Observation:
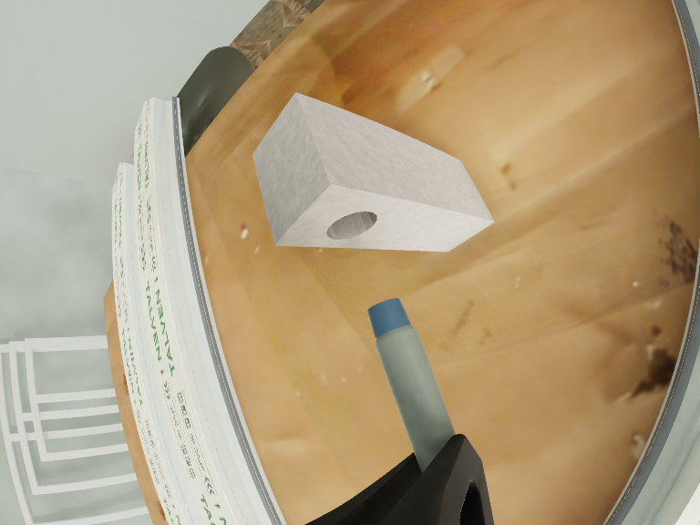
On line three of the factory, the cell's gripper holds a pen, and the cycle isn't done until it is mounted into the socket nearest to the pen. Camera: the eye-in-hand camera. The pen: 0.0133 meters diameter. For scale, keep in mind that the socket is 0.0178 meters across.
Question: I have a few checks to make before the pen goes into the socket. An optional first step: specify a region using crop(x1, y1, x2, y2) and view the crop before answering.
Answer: crop(230, 120, 570, 460)
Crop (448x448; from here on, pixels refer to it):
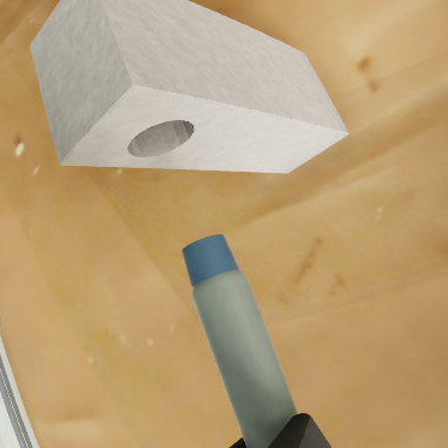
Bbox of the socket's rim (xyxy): [128, 119, 194, 157]
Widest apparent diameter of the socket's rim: 70 px
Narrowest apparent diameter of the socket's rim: 30 px
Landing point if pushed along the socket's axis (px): (163,138)
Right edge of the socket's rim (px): (194,127)
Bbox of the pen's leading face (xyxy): [180, 233, 224, 253]

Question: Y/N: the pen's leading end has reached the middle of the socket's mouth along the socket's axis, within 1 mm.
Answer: No

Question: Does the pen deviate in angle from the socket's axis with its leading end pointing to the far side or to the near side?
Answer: Far side

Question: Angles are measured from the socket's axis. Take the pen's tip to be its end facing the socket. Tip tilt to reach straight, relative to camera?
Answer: 2° toward the camera.
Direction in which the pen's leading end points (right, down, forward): [-0.32, -0.88, 0.36]
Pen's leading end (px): (202,243)
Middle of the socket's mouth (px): (161,139)
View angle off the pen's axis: 77°
